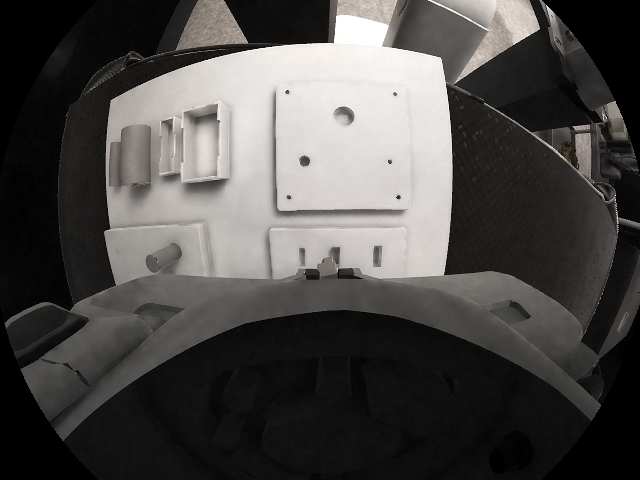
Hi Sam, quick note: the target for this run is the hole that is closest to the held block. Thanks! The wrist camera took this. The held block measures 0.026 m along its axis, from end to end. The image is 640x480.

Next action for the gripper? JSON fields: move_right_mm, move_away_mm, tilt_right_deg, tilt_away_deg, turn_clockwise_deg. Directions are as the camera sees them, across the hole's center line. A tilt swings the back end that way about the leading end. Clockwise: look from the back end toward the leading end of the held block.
{"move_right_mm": 4.8, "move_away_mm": 1.7, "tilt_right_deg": 2, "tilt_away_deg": -12, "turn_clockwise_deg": 0}
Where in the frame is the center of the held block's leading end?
(329, 267)
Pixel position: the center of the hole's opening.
(334, 257)
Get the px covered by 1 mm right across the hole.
1.2
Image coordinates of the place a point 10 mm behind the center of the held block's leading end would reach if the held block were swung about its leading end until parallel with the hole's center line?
(329, 272)
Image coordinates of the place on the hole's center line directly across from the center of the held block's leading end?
(335, 268)
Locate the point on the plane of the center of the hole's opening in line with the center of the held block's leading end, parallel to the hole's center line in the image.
(328, 256)
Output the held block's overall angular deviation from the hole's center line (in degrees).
12
